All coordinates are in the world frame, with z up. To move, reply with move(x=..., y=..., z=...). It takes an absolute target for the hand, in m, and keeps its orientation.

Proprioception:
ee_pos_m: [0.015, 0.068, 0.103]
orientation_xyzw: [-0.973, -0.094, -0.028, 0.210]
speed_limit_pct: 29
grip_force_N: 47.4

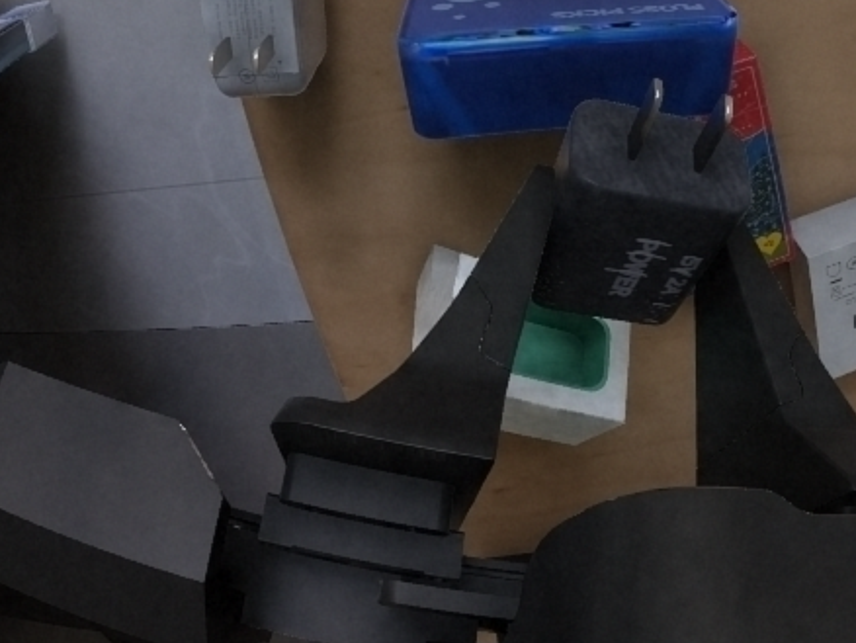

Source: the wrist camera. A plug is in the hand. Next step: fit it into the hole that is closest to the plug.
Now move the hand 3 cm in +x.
move(x=0.045, y=0.068, z=0.103)
